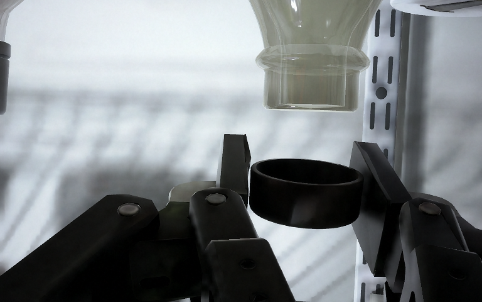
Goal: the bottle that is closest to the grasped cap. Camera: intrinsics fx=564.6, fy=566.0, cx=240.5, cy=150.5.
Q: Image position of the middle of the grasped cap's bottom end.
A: [306, 170]

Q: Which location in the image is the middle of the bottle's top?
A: [309, 110]

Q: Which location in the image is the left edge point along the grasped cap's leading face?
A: [250, 165]

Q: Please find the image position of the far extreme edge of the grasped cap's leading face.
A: [307, 158]

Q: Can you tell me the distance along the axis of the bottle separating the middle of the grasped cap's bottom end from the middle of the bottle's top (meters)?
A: 0.0158

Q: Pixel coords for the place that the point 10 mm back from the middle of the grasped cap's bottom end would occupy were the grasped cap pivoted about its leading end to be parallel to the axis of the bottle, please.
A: [305, 207]

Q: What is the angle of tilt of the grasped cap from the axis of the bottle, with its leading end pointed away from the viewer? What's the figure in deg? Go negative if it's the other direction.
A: -8

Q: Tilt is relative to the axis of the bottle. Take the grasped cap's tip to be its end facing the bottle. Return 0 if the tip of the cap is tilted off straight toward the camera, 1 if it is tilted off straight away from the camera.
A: 0

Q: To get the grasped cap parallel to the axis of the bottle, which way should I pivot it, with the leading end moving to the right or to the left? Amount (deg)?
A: 2° left
